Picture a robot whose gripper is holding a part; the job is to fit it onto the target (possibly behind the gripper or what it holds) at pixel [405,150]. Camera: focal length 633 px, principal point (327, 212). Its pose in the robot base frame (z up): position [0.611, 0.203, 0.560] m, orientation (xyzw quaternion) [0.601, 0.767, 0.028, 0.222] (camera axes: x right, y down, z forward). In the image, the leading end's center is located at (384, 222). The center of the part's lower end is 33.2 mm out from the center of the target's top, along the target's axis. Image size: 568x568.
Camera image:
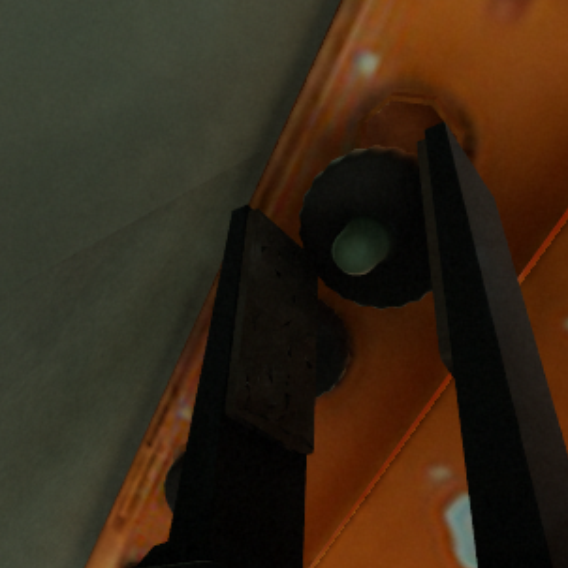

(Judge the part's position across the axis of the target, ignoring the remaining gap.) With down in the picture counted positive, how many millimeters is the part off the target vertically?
9.2 mm

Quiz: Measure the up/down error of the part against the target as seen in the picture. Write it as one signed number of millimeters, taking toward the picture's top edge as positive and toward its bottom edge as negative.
-9.2 mm

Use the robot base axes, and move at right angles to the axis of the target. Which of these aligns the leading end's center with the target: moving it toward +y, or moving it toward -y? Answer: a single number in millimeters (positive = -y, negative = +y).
3.6

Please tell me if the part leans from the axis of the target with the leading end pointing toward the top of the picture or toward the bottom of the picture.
Down

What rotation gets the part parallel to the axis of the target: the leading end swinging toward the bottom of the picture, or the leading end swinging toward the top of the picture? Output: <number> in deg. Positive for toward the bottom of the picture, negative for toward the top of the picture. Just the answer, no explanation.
-3

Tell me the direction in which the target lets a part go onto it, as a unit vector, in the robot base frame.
[0.00, 0.00, -1.00]

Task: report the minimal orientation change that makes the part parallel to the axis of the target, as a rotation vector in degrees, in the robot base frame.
[-3, 3, 0]

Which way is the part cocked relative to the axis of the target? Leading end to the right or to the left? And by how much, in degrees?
Right, 2°

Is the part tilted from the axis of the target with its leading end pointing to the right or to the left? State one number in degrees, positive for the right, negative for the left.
2
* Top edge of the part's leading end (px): (387, 144)
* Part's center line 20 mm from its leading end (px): (357, 249)
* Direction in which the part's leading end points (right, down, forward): [0.35, -0.25, 0.90]
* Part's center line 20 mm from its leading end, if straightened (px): (361, 255)
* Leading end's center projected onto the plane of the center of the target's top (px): (411, 183)
